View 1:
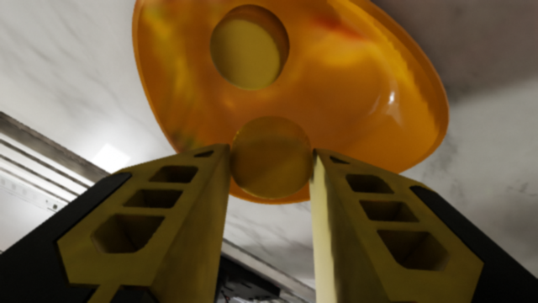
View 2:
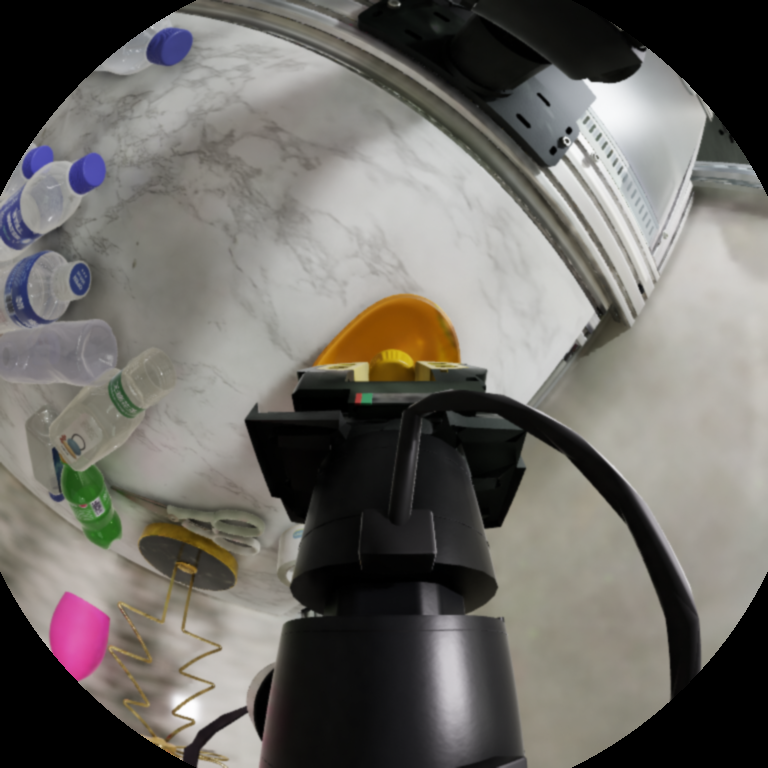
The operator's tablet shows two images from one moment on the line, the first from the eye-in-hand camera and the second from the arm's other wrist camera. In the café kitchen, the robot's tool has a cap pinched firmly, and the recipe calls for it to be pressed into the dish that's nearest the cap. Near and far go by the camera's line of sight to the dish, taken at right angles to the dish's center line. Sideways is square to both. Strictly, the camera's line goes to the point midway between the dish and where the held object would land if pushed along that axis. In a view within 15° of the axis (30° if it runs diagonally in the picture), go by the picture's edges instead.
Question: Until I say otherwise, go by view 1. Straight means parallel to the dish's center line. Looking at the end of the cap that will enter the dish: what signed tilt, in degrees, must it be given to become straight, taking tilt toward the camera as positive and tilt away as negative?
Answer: 13°
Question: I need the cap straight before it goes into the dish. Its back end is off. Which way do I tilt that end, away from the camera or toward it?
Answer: Away from the camera.
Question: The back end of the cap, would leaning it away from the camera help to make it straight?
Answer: Yes
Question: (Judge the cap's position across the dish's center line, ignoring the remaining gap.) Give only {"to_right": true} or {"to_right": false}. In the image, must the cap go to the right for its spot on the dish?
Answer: {"to_right": false}
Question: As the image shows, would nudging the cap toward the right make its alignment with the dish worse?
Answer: Yes
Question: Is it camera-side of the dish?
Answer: No.
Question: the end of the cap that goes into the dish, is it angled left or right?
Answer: left
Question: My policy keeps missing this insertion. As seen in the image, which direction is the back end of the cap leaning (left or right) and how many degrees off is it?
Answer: Right, 8 degrees
